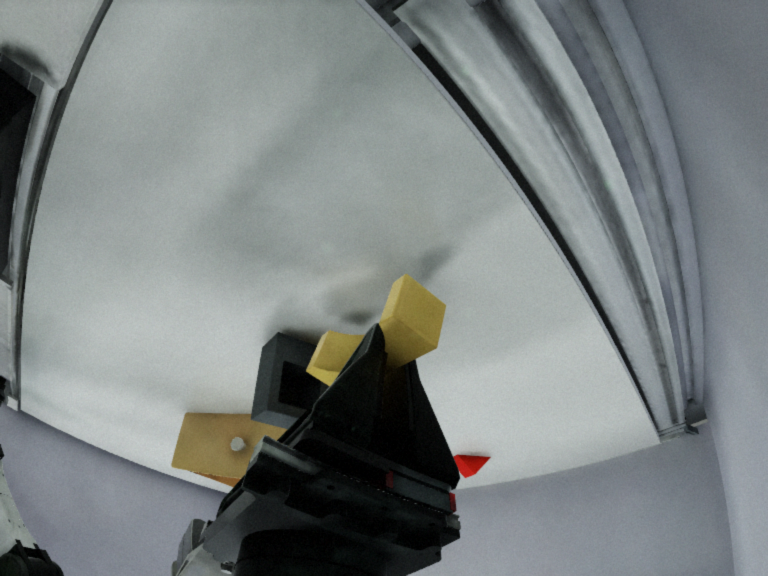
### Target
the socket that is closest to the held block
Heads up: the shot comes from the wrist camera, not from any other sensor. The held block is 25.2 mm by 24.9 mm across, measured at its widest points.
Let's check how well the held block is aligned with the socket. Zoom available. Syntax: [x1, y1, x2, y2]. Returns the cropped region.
[230, 280, 460, 510]
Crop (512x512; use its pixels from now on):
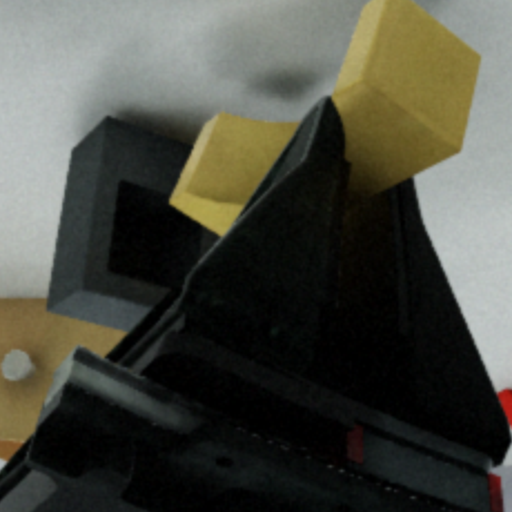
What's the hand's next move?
Twist the held block 16.7° counterclockwise, as seen from its rear end. Move the held block 1.0 mm down in the image and 8.7 mm toward the camera. Then push it straight in.
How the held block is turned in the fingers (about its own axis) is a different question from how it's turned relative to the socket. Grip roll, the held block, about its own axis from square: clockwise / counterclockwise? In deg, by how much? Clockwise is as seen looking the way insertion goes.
clockwise, 2.2°
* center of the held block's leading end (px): (226, 189)
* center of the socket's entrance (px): (157, 237)
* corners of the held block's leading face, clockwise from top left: (203, 123), (280, 175), (250, 255), (167, 203)
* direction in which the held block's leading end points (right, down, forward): [-0.59, 0.44, 0.67]
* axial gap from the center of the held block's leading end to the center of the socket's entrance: 25.8 mm
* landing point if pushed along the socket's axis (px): (178, 219)
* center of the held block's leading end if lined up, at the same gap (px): (204, 207)
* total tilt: 2.1°
